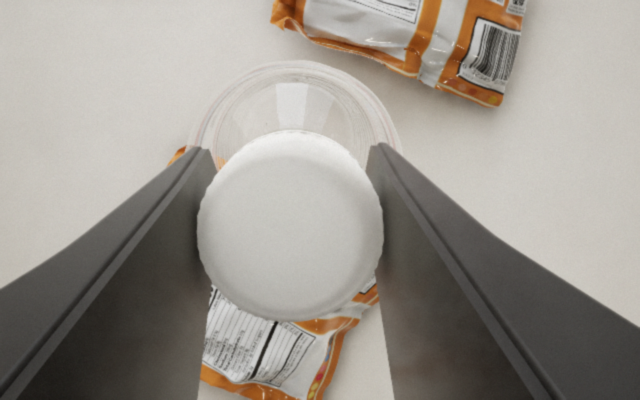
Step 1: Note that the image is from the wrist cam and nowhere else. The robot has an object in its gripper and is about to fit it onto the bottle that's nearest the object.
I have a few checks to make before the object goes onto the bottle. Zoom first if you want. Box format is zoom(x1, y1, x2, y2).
zoom(130, 90, 440, 400)
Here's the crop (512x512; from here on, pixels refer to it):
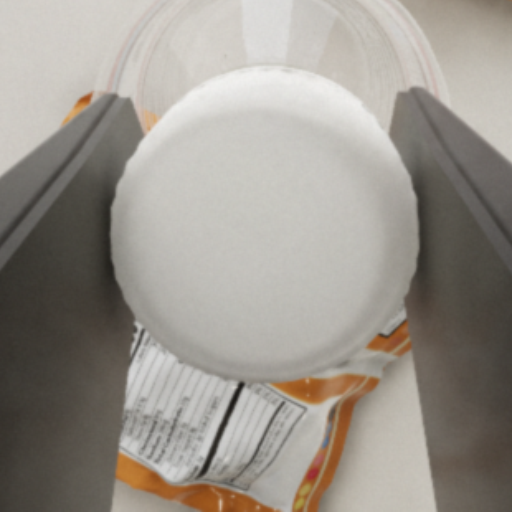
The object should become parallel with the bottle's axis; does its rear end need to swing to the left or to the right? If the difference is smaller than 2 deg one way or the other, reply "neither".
neither
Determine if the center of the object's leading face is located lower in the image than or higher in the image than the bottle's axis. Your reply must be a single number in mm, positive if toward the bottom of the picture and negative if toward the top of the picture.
-1.6
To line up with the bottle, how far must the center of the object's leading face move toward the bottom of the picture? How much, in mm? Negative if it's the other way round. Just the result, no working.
1.6
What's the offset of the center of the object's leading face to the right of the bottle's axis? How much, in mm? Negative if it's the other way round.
0.3
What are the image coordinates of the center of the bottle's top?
(269, 169)
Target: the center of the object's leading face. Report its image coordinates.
(269, 201)
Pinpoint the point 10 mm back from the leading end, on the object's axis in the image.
(267, 228)
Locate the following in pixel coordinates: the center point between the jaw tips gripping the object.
(256, 115)
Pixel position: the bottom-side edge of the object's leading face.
(270, 327)
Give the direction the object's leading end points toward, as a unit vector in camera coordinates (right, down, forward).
[-0.04, -0.23, 0.97]
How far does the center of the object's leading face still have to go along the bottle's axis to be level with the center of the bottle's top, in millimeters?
Can't tell exactly from nearly end-on: roughly 19 to 31 mm. A side view would help.
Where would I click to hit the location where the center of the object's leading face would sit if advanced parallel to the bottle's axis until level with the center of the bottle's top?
(271, 158)
